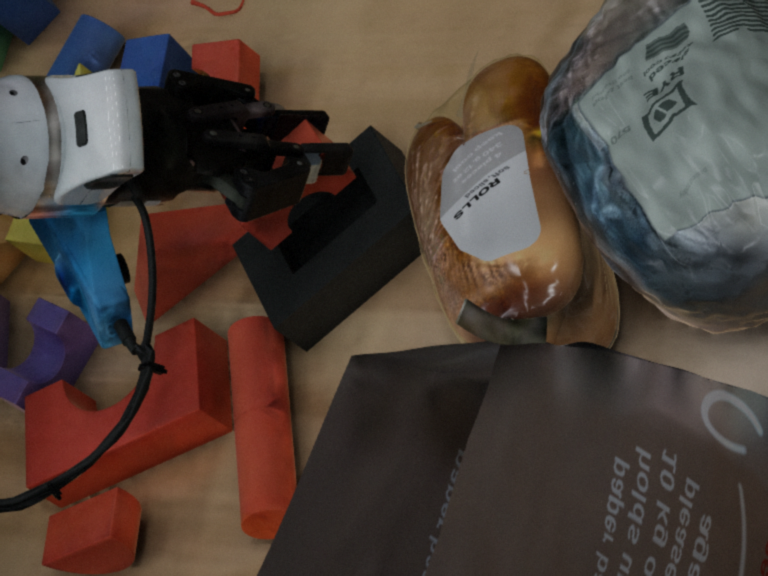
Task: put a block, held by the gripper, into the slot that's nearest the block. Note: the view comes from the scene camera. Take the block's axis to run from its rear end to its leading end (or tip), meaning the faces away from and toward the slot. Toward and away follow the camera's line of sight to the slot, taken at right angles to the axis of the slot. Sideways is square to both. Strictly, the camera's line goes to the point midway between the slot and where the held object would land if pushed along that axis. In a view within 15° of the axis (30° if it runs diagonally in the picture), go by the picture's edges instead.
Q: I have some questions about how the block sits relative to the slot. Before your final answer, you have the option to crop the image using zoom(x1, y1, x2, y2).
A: zoom(210, 90, 420, 300)
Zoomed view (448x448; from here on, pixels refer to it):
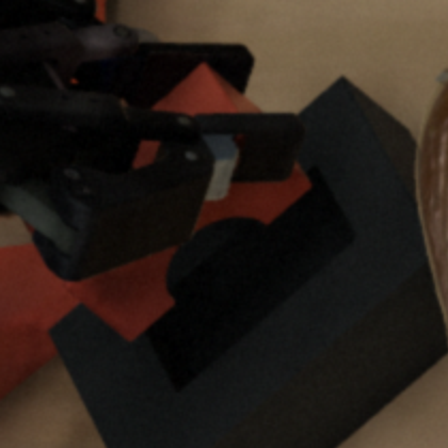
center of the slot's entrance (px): (246, 278)
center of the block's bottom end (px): (198, 228)
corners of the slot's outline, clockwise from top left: (137, 317), (315, 163), (357, 238), (176, 393)
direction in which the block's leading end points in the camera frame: [0.51, 0.43, 0.75]
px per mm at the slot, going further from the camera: 2.2

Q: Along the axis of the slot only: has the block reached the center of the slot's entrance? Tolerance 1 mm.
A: no
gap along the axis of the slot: 29 mm
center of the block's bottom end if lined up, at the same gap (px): (192, 237)
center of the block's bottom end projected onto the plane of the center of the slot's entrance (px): (252, 269)

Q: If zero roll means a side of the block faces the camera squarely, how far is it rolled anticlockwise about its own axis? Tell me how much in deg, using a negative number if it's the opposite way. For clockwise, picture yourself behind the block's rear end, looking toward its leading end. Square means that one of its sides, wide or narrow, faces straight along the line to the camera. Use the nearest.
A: -12

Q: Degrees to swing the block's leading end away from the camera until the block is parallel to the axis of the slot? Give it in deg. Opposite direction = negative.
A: -4

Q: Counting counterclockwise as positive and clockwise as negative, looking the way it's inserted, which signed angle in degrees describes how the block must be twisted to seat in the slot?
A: -3°
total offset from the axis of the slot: 3 mm
